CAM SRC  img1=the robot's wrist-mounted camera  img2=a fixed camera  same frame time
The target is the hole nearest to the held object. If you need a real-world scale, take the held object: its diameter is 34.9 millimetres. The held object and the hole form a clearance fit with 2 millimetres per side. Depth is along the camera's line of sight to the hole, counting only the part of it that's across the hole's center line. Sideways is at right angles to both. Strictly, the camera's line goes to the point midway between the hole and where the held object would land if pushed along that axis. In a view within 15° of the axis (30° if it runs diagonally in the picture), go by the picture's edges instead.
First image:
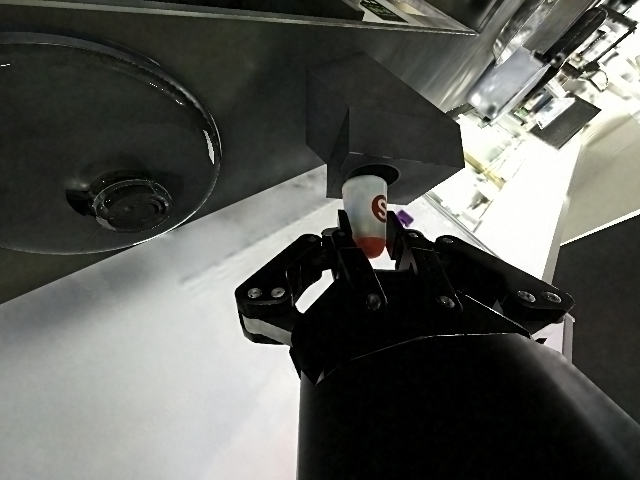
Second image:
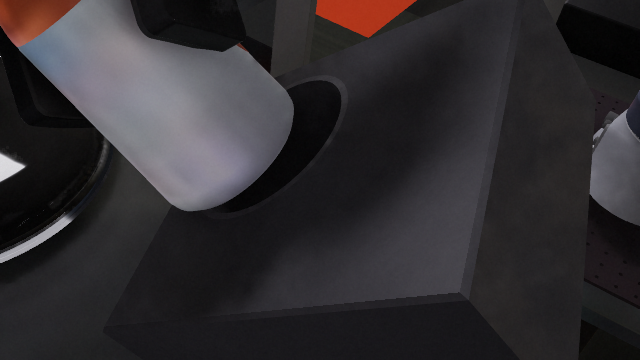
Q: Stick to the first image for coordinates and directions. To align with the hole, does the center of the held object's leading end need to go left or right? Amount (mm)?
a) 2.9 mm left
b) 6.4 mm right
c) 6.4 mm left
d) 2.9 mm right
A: b
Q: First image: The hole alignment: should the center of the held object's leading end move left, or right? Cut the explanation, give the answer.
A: Right
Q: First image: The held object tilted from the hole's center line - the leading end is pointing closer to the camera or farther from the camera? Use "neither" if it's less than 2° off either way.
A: neither
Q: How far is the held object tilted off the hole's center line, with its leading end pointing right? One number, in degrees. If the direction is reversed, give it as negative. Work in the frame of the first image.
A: -1
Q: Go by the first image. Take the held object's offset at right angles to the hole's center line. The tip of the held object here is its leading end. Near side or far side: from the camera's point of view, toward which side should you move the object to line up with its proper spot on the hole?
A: Near side
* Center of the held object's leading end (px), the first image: [364, 184]
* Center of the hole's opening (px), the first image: [372, 178]
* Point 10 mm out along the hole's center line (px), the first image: [372, 190]
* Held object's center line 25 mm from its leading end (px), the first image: [364, 214]
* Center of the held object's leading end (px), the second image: [237, 155]
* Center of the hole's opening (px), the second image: [269, 143]
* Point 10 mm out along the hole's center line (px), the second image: [240, 112]
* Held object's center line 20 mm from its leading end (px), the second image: [174, 91]
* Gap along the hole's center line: 3.1 mm
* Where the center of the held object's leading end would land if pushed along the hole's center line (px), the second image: [245, 164]
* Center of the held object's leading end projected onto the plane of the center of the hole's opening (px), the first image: [364, 180]
